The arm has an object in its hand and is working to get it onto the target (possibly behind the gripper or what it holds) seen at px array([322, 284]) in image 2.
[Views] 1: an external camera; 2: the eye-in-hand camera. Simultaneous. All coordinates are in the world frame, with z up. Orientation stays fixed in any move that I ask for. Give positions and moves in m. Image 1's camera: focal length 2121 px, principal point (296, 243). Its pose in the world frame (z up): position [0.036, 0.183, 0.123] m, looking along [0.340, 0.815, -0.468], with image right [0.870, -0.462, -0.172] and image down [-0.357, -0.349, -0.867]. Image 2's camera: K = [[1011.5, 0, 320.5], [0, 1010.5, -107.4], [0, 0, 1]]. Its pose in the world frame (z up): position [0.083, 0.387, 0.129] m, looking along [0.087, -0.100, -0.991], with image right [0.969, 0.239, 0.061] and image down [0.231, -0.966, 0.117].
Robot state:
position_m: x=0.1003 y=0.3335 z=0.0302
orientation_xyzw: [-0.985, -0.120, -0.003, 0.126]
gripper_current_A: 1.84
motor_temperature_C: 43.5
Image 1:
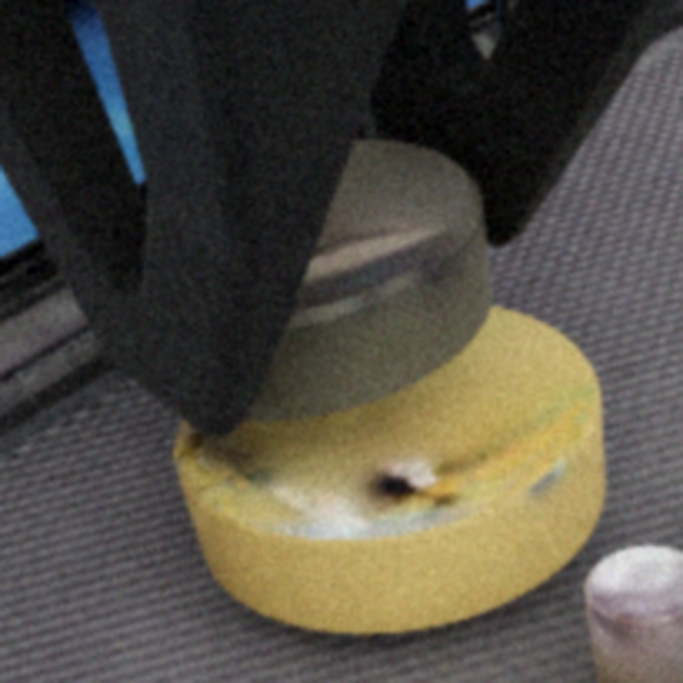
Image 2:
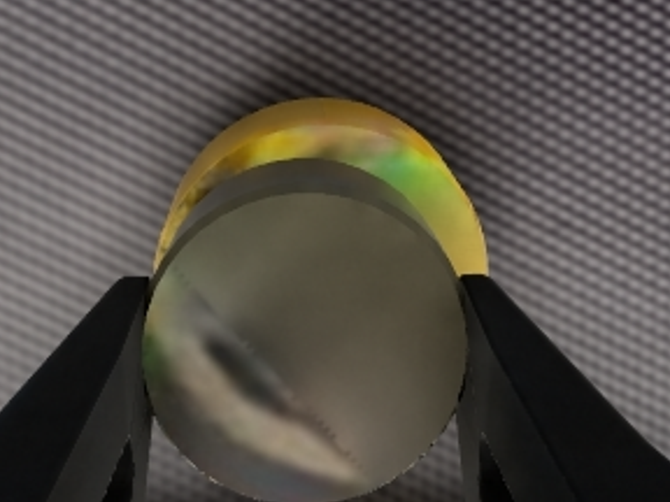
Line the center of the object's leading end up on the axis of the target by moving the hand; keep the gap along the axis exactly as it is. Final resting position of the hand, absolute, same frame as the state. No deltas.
x=0.1036 y=0.3309 z=0.0302
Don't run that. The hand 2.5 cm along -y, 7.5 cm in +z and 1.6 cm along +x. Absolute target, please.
x=0.1163 y=0.3085 z=0.1052
